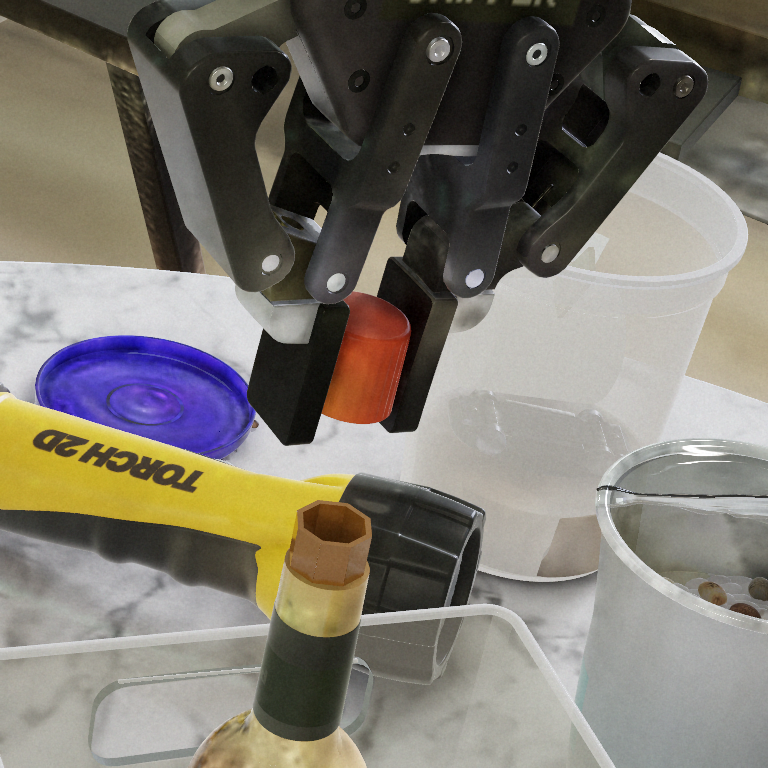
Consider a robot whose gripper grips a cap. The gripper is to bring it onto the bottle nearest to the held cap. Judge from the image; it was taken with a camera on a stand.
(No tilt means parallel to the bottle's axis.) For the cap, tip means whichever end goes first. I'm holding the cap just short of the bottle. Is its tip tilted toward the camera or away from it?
Toward the camera.
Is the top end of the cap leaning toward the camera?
No
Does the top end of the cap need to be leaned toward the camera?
Yes
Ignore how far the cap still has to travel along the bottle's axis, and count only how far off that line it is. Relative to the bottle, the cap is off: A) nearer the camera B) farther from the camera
B
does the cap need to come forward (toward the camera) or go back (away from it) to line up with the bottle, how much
forward, 4.5 mm
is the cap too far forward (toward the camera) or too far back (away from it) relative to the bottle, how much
too far back, 4.5 mm
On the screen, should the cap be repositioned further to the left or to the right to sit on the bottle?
It should be repositioned further to the right.
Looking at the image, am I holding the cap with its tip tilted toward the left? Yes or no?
Yes
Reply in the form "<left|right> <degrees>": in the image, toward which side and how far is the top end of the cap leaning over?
right 6
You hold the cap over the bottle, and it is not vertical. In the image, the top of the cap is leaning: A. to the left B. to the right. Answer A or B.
B
